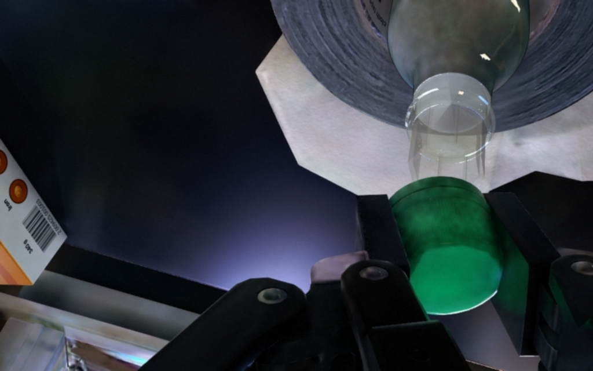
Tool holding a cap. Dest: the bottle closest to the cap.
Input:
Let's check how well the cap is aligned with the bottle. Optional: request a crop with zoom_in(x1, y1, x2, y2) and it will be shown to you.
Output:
zoom_in(263, 10, 593, 340)
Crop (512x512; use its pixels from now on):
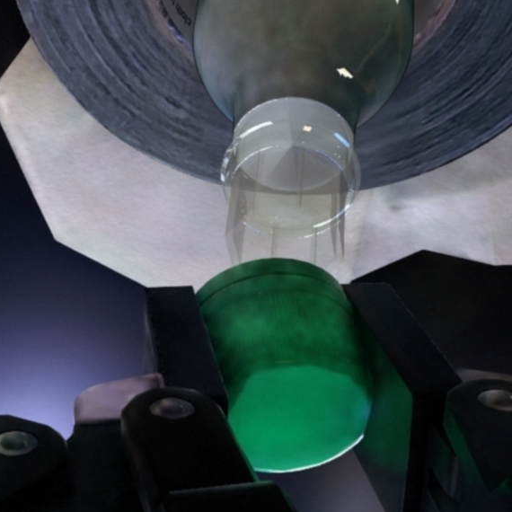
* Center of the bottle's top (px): [283, 249]
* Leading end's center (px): [265, 318]
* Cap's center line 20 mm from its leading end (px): [287, 417]
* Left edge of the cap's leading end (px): [183, 322]
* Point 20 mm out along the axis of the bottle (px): [276, 332]
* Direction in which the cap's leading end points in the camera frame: [-0.01, -0.67, 0.74]
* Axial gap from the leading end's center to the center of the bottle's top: 24.6 mm
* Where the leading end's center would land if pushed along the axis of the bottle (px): [275, 213]
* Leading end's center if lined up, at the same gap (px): [275, 354]
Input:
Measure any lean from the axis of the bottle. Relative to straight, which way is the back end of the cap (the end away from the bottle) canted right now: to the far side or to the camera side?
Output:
Camera side
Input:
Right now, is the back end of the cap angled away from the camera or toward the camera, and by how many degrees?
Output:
Toward the camera, 2 degrees
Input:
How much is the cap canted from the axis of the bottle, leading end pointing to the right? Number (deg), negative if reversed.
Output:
-12
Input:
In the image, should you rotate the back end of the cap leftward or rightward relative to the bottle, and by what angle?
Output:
Leftward, 12°
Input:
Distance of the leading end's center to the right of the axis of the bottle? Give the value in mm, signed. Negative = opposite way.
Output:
-2.0
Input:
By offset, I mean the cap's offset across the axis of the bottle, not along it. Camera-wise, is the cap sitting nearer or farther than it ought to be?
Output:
nearer
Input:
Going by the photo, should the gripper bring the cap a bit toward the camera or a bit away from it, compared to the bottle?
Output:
A bit away from the camera, 8.2 mm.
